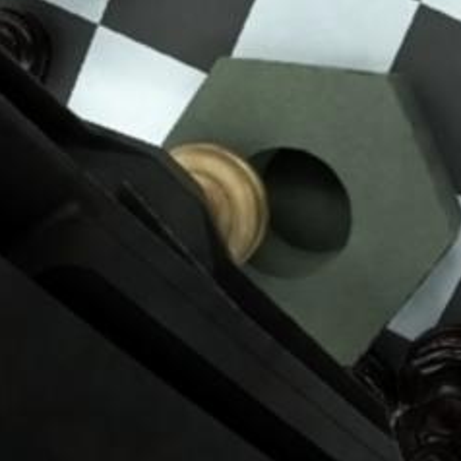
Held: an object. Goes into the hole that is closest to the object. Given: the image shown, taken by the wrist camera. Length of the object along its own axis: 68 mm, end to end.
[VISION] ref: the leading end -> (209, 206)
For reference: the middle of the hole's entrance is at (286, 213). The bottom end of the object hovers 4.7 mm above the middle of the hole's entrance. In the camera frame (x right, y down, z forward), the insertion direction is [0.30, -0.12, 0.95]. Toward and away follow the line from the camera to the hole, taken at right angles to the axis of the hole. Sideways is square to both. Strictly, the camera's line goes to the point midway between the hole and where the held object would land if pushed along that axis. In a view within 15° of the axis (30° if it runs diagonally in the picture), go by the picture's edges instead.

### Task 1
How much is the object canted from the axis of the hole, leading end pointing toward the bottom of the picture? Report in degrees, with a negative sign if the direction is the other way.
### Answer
0
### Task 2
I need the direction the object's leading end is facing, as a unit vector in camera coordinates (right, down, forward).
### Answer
[0.30, -0.12, 0.95]
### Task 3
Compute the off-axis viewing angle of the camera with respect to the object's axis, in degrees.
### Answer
21
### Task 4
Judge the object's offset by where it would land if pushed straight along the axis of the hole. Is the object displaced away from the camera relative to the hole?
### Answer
Yes
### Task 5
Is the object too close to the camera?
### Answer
No.
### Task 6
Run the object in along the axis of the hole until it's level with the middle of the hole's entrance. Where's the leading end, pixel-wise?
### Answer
(216, 203)
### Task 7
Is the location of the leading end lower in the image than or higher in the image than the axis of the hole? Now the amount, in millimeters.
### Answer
9.2 mm higher
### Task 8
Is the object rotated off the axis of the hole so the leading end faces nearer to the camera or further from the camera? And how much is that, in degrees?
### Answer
1° further
